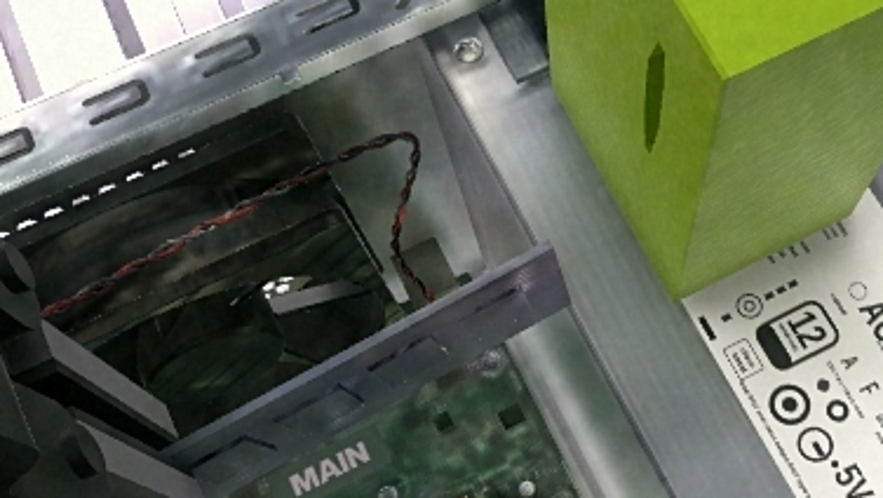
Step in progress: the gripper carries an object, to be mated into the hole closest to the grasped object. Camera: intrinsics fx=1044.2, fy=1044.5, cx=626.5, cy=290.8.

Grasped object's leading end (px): (561, 274)
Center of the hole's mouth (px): (653, 102)
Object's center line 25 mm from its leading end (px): (404, 360)
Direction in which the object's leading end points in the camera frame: [0.87, -0.48, 0.10]
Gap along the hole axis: 21 mm
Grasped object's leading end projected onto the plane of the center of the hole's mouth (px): (689, 213)
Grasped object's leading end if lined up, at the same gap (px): (516, 164)

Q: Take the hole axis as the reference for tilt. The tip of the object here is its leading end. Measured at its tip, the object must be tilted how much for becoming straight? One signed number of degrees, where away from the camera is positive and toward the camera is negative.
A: +4°

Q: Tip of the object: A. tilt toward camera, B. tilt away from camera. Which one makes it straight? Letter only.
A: B

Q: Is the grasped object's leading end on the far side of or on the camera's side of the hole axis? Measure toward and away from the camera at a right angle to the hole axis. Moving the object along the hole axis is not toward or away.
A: Far side

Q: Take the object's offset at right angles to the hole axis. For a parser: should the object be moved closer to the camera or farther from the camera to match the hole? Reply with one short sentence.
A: It should be moved closer to the camera.

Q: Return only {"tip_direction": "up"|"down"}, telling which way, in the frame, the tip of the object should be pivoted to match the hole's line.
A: {"tip_direction": "down"}

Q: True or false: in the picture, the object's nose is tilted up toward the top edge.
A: True
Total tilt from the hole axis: 5 degrees
